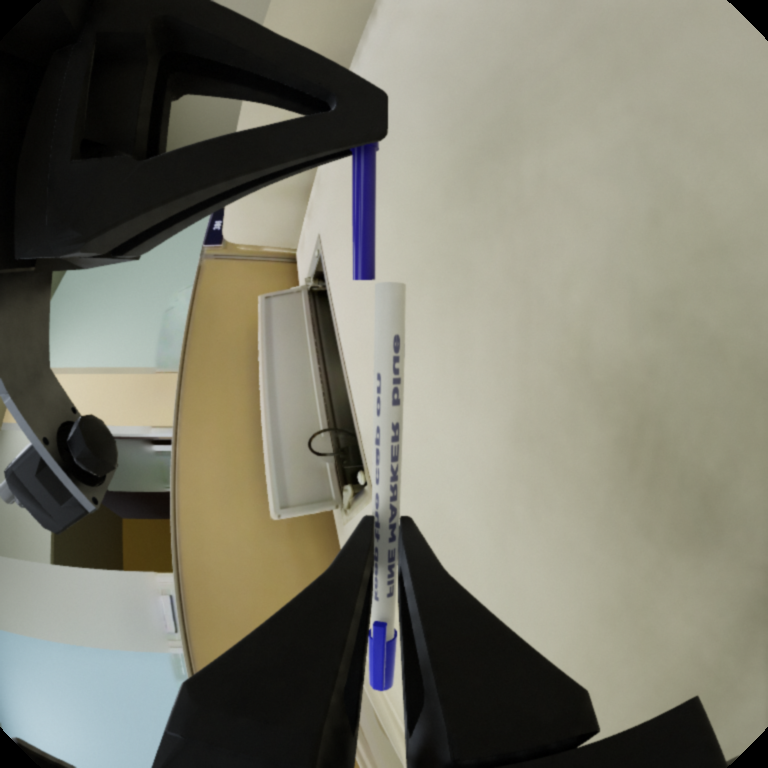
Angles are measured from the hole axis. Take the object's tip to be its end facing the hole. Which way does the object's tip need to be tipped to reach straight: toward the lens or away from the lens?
Toward the lens, by 11.3°.
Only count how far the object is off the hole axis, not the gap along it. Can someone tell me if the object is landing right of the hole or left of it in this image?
It's landing left of it.
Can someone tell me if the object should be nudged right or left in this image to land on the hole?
It should be nudged right.
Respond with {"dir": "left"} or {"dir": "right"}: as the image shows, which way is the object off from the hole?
{"dir": "left"}
